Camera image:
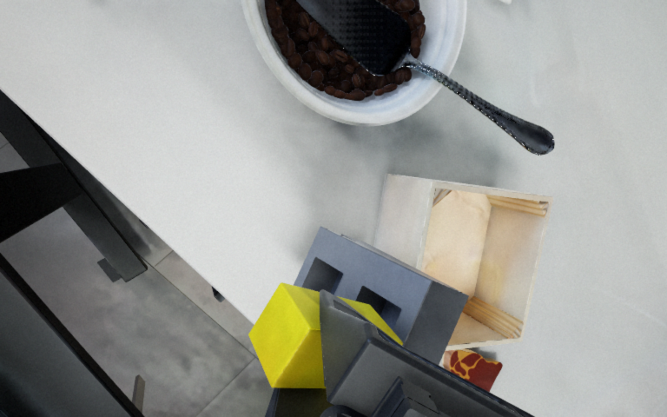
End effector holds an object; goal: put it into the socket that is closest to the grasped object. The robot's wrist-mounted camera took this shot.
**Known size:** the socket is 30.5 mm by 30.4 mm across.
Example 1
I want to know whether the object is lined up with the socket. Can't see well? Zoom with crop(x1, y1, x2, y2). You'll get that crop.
crop(240, 187, 470, 417)
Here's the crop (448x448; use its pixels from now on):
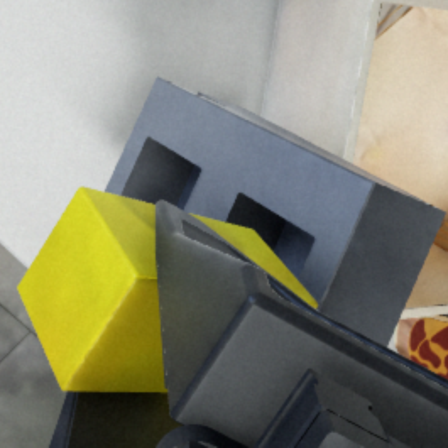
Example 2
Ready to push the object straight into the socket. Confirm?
Not yet. Roll the object 13° counterclockwise, as seen from its back end. Move the object 11 mm up in the image and 6 mm farther from the camera. Then push it straight in.
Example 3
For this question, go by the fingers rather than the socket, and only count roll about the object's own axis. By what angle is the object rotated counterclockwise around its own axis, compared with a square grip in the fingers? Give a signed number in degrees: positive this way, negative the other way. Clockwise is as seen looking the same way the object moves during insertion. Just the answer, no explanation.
-1
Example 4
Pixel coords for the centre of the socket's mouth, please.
[252, 263]
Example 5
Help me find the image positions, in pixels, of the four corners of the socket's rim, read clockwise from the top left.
[239, 191], [316, 237], [268, 346], [196, 286]
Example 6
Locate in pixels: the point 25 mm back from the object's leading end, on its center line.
[188, 299]
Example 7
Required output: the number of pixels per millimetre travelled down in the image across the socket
3.8
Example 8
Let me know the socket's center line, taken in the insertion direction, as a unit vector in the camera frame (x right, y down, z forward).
[0.68, 0.34, 0.64]
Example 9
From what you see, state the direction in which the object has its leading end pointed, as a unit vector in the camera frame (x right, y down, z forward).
[0.70, 0.32, 0.64]
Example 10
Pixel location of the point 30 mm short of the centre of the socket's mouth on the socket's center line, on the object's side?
[178, 246]
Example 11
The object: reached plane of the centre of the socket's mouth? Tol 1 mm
no
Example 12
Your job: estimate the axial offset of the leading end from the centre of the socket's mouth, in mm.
4
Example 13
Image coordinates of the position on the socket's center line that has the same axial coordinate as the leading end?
[243, 261]
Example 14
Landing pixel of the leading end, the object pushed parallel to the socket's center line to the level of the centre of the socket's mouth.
[265, 309]
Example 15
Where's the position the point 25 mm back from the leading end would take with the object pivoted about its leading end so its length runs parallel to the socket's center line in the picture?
[190, 297]
